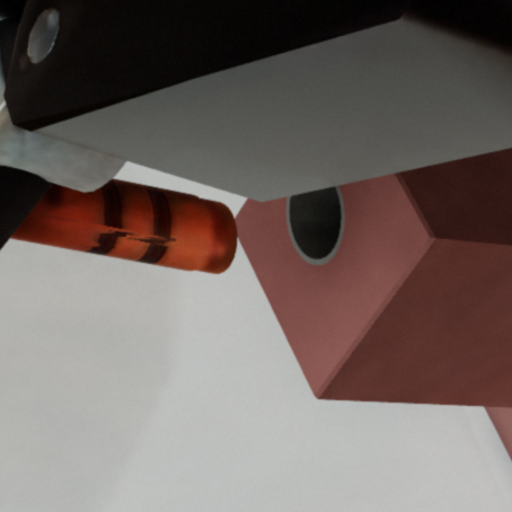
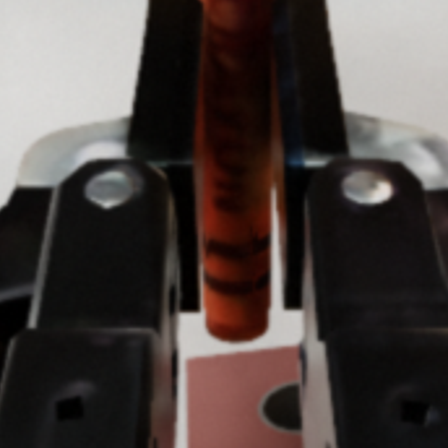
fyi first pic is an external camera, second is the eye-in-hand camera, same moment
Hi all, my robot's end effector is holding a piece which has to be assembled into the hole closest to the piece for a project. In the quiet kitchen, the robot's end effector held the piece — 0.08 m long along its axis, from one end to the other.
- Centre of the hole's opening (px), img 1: (314, 213)
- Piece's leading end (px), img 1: (221, 238)
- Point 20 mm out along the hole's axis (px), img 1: (183, 200)
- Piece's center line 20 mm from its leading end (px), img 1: (73, 210)
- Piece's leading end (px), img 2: (237, 327)
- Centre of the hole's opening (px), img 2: (302, 406)
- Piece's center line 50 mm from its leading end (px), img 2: (235, 26)
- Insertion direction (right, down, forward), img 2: [0.14, 0.89, 0.44]
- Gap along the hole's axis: 1.87 cm
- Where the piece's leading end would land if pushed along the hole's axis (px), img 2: (251, 421)
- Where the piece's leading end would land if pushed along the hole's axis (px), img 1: (346, 250)
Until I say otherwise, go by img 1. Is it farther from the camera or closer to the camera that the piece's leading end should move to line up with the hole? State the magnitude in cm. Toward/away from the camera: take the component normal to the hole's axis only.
Farther, 0.73 cm
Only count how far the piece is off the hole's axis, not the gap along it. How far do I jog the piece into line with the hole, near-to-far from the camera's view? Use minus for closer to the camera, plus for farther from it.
+7.3 mm
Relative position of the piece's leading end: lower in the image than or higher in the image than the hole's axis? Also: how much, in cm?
Lower, 0.42 cm
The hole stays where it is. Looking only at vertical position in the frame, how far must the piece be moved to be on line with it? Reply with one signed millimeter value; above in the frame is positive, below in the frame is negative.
+4.2 mm
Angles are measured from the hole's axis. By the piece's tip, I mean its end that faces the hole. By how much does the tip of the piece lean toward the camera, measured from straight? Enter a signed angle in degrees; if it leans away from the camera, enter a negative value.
5°
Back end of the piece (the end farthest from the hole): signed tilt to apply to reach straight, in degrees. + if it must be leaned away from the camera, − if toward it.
-5°
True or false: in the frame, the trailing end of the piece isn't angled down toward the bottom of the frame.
True
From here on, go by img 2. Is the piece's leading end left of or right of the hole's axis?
Left
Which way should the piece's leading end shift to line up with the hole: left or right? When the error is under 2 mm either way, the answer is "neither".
Right
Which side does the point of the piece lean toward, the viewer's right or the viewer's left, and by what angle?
The viewer's left, 7°
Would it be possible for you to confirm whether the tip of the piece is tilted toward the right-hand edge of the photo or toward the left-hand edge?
It is tilted toward the left-hand edge.
